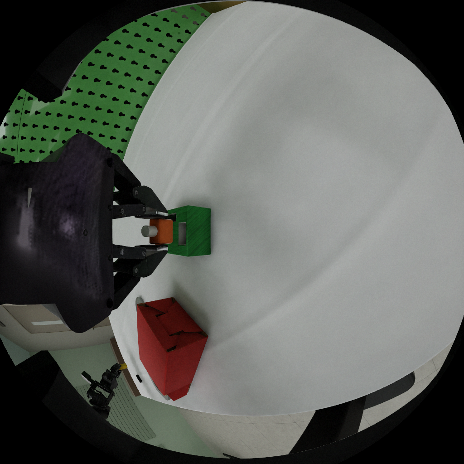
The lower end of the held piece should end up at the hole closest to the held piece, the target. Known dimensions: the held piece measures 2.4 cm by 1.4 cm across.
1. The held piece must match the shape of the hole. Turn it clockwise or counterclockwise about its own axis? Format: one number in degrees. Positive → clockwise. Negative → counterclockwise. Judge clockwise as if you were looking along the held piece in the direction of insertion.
-2

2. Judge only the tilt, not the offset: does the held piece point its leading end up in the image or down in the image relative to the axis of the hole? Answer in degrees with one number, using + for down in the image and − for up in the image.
-1

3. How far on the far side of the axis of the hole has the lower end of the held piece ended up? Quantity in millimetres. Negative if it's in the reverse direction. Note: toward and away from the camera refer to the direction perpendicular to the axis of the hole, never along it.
-8.0

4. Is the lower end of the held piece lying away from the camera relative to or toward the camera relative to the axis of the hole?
Toward

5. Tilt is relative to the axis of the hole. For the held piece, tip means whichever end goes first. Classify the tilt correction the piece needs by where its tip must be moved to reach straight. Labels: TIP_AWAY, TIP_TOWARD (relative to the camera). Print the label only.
TIP_TOWARD

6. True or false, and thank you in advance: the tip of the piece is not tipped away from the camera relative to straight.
False

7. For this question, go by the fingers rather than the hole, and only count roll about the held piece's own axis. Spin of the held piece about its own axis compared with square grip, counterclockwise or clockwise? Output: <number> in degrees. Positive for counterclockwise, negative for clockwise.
-1
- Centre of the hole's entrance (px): (181, 233)
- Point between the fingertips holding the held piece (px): (156, 231)
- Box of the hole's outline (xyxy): [177, 221, 185, 245]
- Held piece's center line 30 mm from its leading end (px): (149, 231)
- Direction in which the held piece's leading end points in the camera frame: [0.24, 0.00, 0.97]
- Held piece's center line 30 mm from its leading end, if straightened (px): (141, 230)
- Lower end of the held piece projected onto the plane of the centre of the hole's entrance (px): (185, 231)
